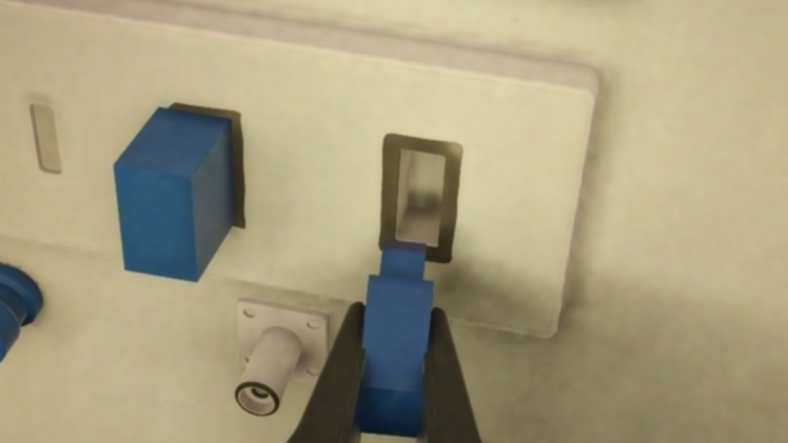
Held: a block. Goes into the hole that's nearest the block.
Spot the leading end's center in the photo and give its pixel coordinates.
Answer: [400, 284]
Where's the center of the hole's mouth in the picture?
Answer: [418, 201]
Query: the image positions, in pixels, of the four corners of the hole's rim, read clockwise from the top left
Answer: [398, 147], [446, 155], [437, 251], [393, 243]
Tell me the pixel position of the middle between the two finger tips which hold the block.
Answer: [398, 336]
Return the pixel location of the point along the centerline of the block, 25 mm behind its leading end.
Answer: [388, 408]
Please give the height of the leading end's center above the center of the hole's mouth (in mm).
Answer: 9 mm
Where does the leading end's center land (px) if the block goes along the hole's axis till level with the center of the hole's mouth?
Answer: [412, 247]
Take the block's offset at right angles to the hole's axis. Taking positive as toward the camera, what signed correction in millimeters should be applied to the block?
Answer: +10 mm
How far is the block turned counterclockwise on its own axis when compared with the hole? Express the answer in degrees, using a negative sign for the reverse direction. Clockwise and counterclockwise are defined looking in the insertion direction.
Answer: -2
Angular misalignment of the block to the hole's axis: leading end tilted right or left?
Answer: Left
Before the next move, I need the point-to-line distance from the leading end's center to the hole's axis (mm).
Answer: 10 mm
